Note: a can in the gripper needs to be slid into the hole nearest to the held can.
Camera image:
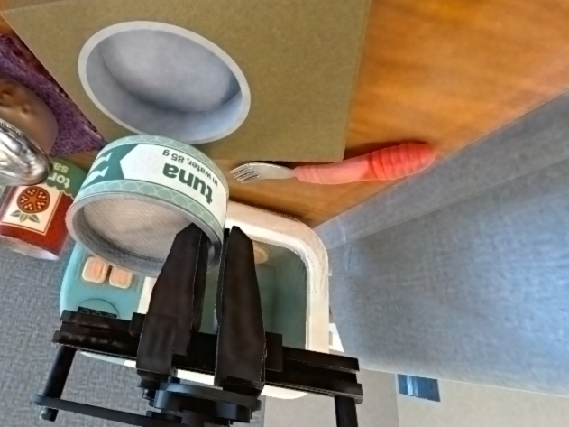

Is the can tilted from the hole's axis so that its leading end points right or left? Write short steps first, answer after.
Leading end at x=161, y=184
30 mm back along its center line: x=144, y=240
If it were straight, that would be at x=145, y=246
The difference has a component of 2.8 px left
At about 2.38 px/mm, that's 2.8 / 2.38 = 1.2 mm
Its back end leans asin(1.2 / 30) = 2° that way, so its leading end points right
Answer: right
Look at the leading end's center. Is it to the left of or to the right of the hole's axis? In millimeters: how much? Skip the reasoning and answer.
right, 9.6 mm
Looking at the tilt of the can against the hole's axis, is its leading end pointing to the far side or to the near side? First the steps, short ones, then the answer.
If it were straight, the can would be seen about 66° from end-on
It's seen about 53° from end-on
Its back end leans 66 - 53 = 13° to the near side, so its leading end points to the far side
Answer: far side
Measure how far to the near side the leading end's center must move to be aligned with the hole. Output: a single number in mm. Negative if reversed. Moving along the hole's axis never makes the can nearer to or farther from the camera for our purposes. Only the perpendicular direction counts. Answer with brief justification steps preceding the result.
Leading end at x=161, y=184, hole at x=163, y=95
Gap along the axis ≈ 27.8 mm
Pushed straight in, it lands at x=173, y=136
Its miss has a component of 35.7 px to the far side
Scale that way ≈ 1.22 px/mm
Offset = 35.7 / 1.22 = 29.3 mm
Answer: 29.3
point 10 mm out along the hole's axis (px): x=158, y=113
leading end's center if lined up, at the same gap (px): x=147, y=149
